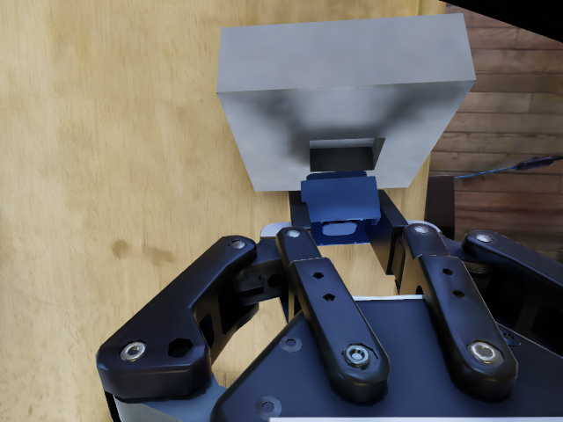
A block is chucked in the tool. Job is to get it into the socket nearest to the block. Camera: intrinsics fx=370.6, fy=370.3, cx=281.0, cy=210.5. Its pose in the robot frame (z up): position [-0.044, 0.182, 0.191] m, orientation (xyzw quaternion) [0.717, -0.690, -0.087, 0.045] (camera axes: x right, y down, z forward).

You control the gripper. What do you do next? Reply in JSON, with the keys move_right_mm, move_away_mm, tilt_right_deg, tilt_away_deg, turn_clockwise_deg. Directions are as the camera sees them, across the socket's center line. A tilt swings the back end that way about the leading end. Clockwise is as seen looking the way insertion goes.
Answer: {"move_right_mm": 5.0, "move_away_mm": 0.0, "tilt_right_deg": -3, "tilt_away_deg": 6, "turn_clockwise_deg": 1}
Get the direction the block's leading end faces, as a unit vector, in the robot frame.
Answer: [0.81, 0.09, -0.58]
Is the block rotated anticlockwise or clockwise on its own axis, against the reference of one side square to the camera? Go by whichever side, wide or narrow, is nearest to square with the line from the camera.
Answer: Clockwise
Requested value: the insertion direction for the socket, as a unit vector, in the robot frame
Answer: [0.87, 0.06, -0.49]
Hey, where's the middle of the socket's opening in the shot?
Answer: (344, 156)
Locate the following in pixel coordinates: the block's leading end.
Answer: (335, 185)
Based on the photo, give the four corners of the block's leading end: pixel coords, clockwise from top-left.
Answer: (305, 173), (367, 169), (361, 196), (307, 200)
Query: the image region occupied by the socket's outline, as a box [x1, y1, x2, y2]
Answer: [309, 137, 385, 172]
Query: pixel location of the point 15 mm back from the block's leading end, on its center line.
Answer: (338, 215)
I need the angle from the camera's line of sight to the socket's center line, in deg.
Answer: 63.1 deg
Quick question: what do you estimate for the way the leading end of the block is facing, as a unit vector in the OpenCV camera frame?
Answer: [-0.02, -0.91, 0.42]
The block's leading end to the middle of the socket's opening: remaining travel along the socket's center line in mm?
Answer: 14.7 mm
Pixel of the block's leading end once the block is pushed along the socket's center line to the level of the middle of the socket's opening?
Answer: (333, 157)
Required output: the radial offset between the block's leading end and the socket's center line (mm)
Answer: 5.0 mm
